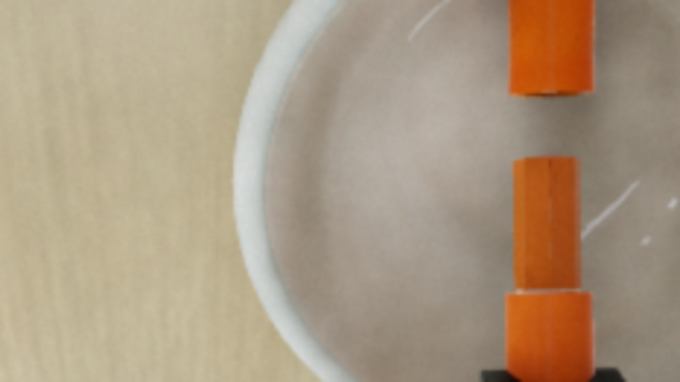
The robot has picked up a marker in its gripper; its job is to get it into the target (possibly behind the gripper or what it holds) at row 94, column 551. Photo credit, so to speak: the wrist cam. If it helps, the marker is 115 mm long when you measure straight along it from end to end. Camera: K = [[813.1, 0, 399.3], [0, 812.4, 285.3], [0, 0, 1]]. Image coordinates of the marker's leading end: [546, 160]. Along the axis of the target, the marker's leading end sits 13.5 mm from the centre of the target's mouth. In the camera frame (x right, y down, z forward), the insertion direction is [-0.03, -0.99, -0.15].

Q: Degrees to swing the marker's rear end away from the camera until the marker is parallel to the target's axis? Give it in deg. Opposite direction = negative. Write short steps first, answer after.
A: If it were straight, the marker would be seen about 90° from end-on
It's seen about 82° from end-on
Its rear end leans 90 - 82 = 8° nearer to the camera, so its leading end points further from the camera
=> 8
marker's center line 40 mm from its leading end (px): [549, 356]
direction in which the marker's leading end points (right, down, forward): [-0.02, -1.00, -0.01]
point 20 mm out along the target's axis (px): [551, 191]
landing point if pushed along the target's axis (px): [546, 93]
